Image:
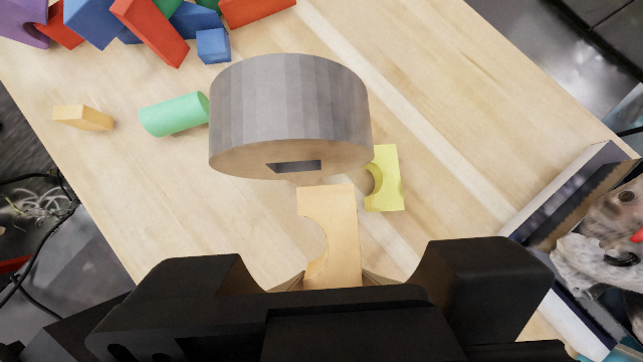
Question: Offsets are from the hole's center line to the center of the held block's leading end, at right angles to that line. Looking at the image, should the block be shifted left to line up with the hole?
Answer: Yes

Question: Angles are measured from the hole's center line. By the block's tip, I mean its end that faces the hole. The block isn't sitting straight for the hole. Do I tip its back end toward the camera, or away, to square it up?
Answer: Toward

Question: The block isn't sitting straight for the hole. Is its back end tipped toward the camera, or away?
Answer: Away
